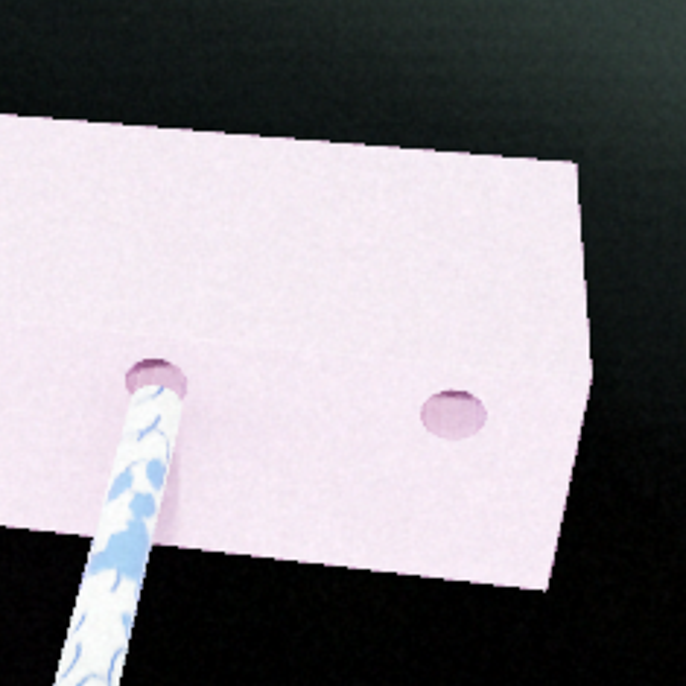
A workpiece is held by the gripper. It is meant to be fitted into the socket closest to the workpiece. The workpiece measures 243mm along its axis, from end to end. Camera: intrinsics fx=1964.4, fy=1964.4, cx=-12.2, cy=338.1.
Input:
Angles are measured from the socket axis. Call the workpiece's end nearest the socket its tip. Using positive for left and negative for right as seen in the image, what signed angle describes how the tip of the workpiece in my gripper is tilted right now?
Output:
-2°
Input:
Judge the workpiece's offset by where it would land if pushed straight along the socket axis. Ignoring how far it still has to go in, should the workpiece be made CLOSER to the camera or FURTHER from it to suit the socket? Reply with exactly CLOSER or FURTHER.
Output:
CLOSER
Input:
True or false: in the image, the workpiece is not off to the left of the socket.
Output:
True
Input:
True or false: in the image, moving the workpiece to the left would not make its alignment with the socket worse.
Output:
True
